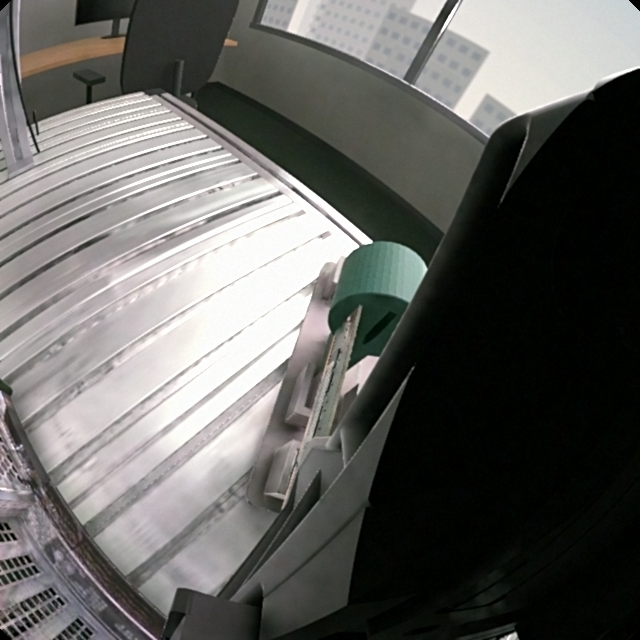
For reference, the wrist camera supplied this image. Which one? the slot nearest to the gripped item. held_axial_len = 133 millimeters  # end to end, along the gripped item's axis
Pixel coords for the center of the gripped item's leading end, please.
(347, 319)
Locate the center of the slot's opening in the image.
(377, 329)
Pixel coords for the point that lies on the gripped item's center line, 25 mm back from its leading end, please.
(335, 363)
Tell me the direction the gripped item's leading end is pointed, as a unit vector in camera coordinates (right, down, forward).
[0.27, -0.81, 0.52]
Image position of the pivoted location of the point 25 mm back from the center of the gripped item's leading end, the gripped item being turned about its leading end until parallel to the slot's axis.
(337, 361)
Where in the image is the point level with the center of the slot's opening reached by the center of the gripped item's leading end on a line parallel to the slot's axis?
(348, 316)
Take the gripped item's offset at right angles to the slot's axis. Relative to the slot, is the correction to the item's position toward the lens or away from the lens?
Away from the lens
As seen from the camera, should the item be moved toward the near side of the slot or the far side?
far
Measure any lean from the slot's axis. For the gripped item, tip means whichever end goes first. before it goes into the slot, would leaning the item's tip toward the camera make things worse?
yes
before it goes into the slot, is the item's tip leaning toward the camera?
yes
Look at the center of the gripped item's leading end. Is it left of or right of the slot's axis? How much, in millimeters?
15.8 mm left
